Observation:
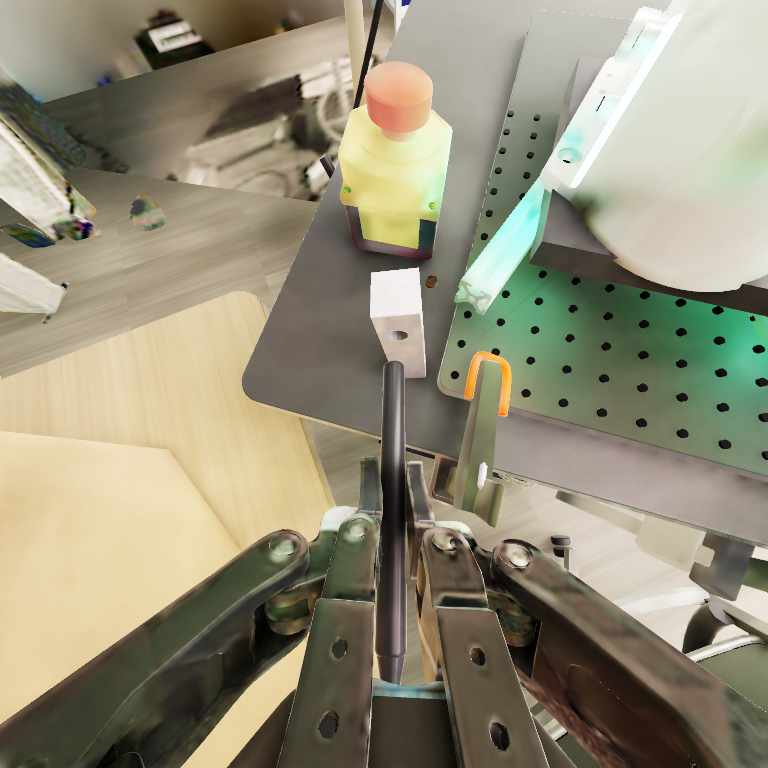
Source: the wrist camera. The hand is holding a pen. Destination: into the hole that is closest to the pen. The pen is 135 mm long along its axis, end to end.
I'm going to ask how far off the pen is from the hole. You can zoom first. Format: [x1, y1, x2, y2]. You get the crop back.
[340, 290, 490, 440]
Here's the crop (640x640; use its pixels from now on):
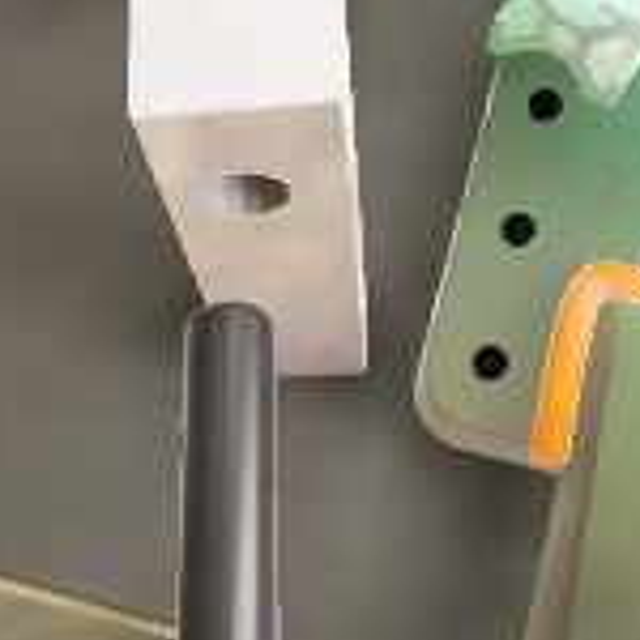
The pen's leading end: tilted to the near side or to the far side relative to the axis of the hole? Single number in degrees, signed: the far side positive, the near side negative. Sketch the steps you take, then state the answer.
If it were straight, the pen would be seen about 69° from end-on
It's seen about 57° from end-on
Its rear end leans 69 - 57 = 12° to the near side, so its leading end points to the far side
So: 12
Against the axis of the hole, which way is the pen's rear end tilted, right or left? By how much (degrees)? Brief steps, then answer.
Leading end at (230, 318)
30 mm back along its center line: (228, 540)
If it were straight, that would be at (232, 556)
The difference has a component of 3.4 px left
At about 8.67 px/mm, that's 3.4 / 8.67 = 0.4 mm
Its rear end leans asin(0.4 / 30) = 1° that way, so its leading end points right
So: Left, 1°
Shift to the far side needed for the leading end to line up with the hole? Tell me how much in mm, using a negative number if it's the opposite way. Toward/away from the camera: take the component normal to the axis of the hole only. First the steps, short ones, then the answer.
Leading end at (230, 318), hole at (244, 195)
Gap along the axis ≈ 15.7 mm
Pushed straight in, it lands at (230, 204)
Its miss has a component of 8.9 px to the far side
Scale that way ≈ 3.57 px/mm
Offset = 8.9 / 3.57 = 2.5 mm
So: -2.5
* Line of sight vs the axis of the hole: 63°
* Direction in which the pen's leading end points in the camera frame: [0.02, -0.87, 0.49]
